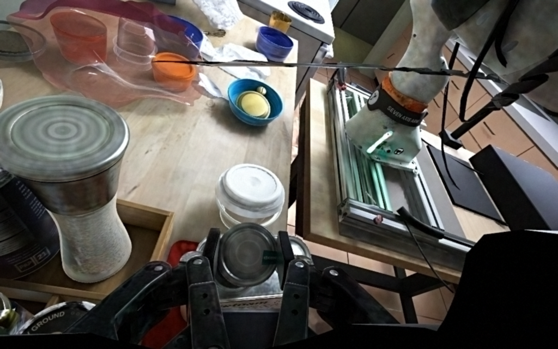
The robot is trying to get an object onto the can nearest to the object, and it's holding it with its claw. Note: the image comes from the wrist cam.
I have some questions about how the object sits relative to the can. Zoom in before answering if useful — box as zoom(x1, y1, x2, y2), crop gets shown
zoom(180, 200, 310, 330)
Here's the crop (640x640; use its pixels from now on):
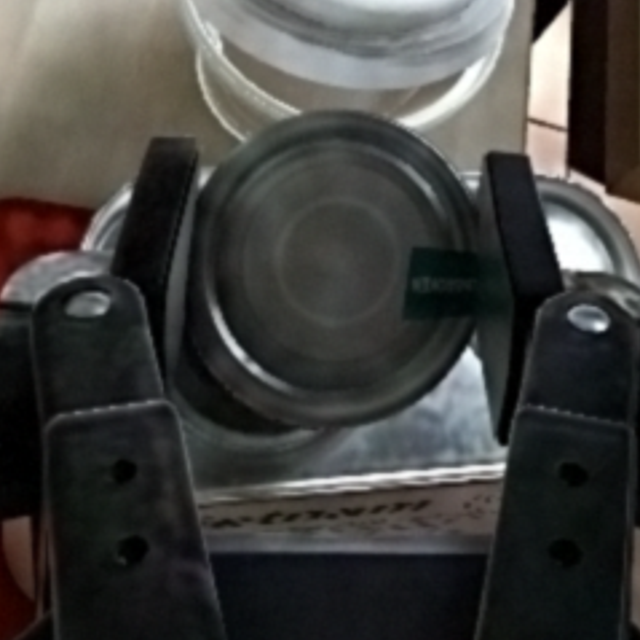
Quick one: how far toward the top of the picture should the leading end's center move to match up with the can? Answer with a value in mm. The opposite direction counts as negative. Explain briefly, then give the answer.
Leading end at [329, 272], can at [277, 301]
Gap along the axis ≈ 40.8 mm
Pushed straight on, it lands at [258, 360]
Its miss has a component of 61.3 px toward the bottom of the picture
Scale that way ≈ 5.76 px/mm
Offset = 61.3 / 5.76 = 10.6 mm
Answer: 10.6
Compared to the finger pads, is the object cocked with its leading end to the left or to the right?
left
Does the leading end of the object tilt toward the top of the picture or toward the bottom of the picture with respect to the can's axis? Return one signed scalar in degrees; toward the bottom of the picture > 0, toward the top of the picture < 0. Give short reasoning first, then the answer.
Leading end at [329, 272]
10 mm back along its center line: [336, 262]
If it were straight, that would be at [350, 246]
The difference has a component of 16.8 px toward the bottom of the picture
At about 6.76 px/mm, that's 16.8 / 6.76 = 2.5 mm
Its back end leans asin(2.5 / 10) = 14° that way, so its leading end points toward the top of the picture
Answer: -14
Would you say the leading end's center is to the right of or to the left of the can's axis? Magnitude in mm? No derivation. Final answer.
left, 2.1 mm
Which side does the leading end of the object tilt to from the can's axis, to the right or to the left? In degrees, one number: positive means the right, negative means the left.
10
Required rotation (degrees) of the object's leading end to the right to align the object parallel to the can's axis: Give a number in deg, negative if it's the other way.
-10
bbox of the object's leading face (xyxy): [181, 129, 469, 429]
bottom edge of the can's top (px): [265, 414]
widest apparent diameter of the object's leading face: 302 px
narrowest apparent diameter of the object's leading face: 287 px
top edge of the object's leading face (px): [344, 129]
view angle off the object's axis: 9°
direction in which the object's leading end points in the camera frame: [-0.21, 0.42, 0.88]
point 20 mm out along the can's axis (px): [309, 258]
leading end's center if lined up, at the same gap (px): [348, 207]
